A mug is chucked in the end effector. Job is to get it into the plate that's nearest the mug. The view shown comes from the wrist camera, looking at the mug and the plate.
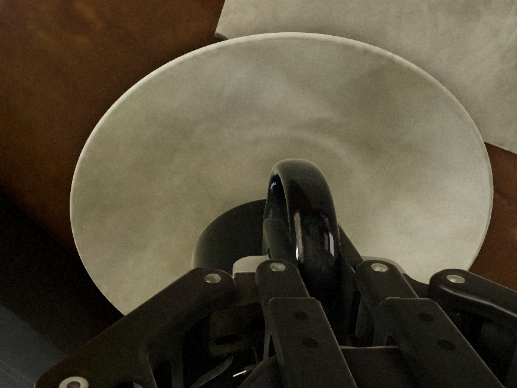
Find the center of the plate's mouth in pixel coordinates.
[270, 244]
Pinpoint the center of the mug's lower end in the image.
[270, 262]
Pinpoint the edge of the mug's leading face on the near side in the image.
[266, 196]
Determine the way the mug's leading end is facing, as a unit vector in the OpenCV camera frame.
[0.00, -0.61, 0.79]
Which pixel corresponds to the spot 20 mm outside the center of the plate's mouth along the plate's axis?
[272, 270]
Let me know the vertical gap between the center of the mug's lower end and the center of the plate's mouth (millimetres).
13.1 mm
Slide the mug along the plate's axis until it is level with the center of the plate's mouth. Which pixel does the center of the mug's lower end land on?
[269, 245]
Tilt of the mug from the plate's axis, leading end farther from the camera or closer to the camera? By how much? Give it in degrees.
farther, 0.8°
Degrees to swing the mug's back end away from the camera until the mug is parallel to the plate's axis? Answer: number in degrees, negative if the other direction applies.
0.8
